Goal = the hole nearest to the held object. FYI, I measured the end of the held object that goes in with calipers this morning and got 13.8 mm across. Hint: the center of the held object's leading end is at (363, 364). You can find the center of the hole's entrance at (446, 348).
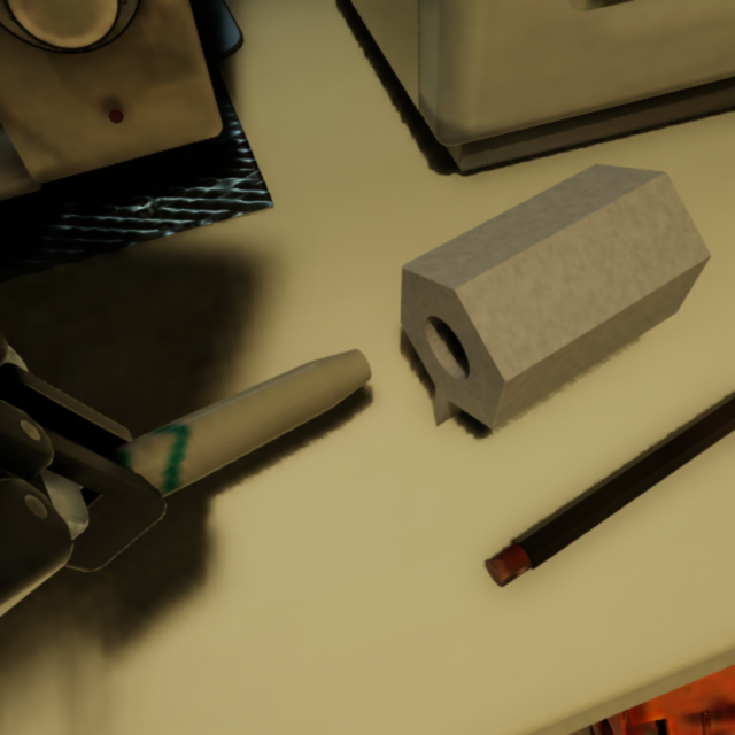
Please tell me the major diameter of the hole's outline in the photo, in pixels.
73

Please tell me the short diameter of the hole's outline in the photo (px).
28

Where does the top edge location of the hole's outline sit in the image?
(428, 316)

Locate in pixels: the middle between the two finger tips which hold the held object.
(113, 501)

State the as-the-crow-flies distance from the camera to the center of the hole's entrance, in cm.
16.3 cm

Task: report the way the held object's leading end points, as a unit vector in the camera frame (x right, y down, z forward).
[0.85, -0.42, 0.34]

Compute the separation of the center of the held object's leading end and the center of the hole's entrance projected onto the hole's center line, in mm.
18

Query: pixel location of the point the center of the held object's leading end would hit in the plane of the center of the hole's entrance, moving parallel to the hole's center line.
(421, 331)

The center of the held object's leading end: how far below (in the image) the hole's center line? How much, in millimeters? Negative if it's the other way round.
-7

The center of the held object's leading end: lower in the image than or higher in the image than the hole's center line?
higher

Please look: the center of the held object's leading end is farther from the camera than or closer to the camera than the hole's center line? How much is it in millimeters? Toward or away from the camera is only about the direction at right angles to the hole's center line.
9 mm farther

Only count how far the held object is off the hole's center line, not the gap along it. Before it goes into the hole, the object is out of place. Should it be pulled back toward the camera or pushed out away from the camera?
Pulled back

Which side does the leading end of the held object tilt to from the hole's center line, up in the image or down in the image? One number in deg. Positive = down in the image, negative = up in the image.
3

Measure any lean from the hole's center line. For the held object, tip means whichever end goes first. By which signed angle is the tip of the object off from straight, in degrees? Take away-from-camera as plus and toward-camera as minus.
+4°
